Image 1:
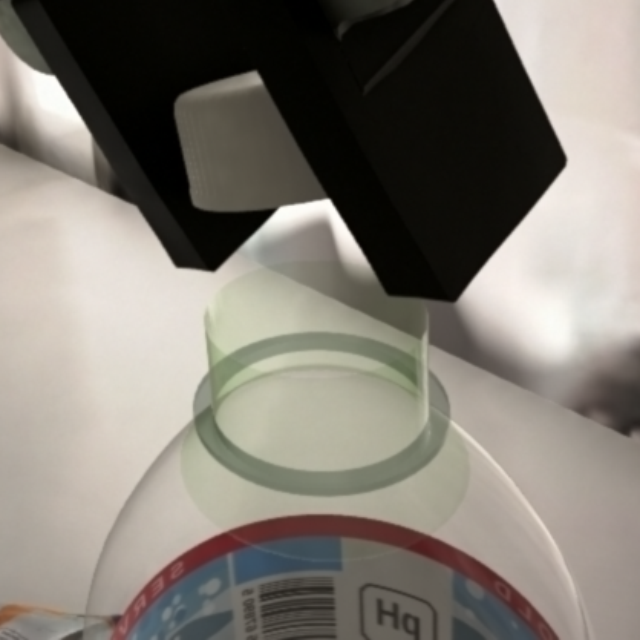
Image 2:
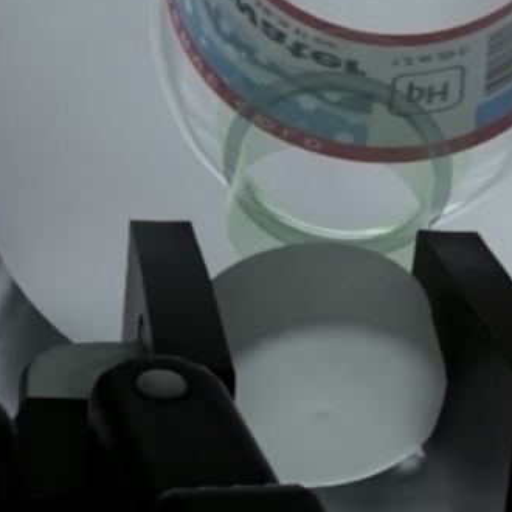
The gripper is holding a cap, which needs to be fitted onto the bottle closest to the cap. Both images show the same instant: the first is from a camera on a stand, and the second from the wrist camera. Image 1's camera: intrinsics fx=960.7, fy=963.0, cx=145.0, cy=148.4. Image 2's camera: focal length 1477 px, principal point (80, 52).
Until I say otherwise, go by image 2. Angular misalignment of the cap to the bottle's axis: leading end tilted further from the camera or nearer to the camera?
nearer
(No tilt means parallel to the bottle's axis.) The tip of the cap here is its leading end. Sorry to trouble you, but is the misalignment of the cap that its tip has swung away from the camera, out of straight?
No
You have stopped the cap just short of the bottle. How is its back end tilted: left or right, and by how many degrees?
Right, 16.2°
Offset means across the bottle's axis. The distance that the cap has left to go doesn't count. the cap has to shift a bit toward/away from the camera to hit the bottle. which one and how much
toward, 2.2 mm
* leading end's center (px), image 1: (322, 173)
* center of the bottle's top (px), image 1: (318, 398)
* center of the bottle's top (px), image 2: (334, 172)
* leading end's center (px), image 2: (305, 331)
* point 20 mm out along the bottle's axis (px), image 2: (313, 277)
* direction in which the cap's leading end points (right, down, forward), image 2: [-0.02, -0.60, 0.80]
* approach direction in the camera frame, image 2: [0.26, -0.53, 0.81]
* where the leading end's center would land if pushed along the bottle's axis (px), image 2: (334, 186)
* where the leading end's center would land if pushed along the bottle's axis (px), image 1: (329, 388)
